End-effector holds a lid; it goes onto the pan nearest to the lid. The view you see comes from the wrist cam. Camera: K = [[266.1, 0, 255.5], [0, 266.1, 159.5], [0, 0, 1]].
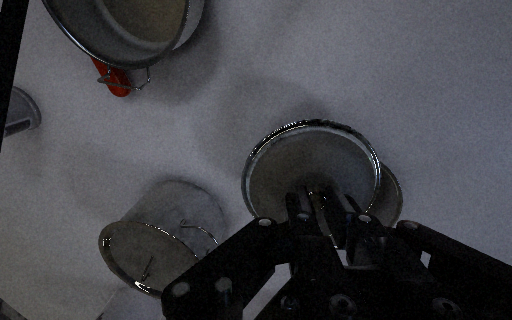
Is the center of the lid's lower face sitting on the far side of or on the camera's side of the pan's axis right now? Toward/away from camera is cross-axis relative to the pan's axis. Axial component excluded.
camera's side
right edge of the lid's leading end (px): (380, 181)
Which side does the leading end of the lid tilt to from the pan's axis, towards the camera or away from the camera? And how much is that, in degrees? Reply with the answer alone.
away, 5°
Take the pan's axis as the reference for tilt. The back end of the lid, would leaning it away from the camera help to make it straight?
Yes
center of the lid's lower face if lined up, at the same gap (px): (331, 215)
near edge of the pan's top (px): (334, 146)
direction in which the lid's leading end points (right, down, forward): [0.02, -0.43, 0.90]
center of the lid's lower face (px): (309, 185)
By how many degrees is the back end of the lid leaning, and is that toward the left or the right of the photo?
12°, toward the right.
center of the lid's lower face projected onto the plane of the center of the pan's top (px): (310, 175)
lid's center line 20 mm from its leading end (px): (314, 202)
